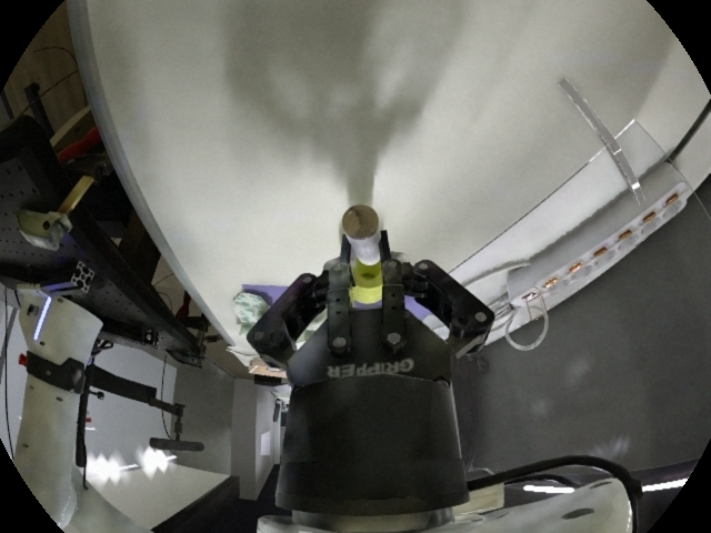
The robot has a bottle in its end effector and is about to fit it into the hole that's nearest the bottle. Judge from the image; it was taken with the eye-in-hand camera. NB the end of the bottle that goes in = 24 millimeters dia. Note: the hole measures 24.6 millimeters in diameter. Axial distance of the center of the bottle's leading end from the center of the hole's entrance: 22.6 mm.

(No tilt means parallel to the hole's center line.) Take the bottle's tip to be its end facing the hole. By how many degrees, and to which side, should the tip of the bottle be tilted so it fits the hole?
5° to the left
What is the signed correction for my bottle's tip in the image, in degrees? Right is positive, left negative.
-5°
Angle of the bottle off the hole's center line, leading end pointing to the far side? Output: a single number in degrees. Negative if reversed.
18
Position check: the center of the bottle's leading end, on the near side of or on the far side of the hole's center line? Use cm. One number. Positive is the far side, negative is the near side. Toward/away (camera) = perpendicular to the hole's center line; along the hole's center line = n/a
0.02
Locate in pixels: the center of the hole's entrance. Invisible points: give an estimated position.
(368, 267)
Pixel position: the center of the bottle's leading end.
(369, 254)
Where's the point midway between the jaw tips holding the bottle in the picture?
(366, 242)
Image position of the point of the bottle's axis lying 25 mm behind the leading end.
(367, 245)
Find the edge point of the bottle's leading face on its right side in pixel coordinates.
(381, 254)
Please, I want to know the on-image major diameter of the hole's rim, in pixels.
25
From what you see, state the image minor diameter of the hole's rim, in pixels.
22
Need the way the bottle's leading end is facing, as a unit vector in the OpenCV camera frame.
[0.13, 0.24, 0.96]
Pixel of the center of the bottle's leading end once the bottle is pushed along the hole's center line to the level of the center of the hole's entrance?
(368, 267)
